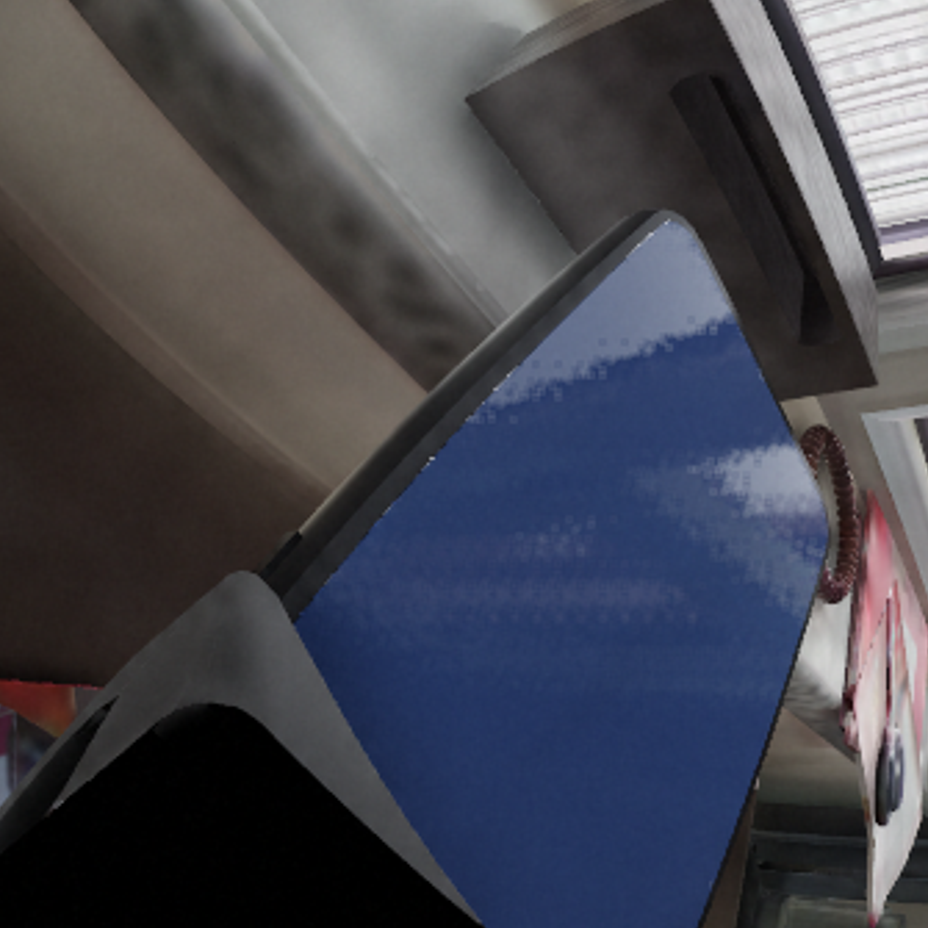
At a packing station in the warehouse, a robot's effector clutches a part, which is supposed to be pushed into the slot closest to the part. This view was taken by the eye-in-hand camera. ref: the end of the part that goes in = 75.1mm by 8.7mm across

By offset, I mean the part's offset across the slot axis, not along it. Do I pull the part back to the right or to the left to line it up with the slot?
left

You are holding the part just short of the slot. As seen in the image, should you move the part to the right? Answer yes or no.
No

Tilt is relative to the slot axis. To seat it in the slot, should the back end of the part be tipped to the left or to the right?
right

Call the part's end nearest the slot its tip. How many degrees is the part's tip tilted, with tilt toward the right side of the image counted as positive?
11°

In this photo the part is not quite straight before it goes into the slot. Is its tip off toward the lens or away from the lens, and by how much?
Away from the lens, 13°

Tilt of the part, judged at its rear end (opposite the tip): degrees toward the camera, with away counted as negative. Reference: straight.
13°

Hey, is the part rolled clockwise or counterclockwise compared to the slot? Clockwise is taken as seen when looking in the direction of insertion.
Counterclockwise

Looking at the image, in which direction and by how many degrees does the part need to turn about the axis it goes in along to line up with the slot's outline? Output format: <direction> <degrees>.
clockwise 6

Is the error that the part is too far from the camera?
Yes

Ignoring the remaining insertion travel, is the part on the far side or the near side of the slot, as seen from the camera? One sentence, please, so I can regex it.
It is on the far side.

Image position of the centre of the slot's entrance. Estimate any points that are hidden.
(767, 226)

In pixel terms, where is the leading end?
(751, 381)

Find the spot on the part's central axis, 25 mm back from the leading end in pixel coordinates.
(705, 470)

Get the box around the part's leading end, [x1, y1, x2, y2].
[661, 217, 827, 514]

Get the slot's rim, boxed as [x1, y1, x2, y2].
[675, 71, 838, 344]

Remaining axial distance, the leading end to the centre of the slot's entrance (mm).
42.5 mm

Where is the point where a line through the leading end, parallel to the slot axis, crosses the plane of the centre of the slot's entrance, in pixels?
(771, 239)
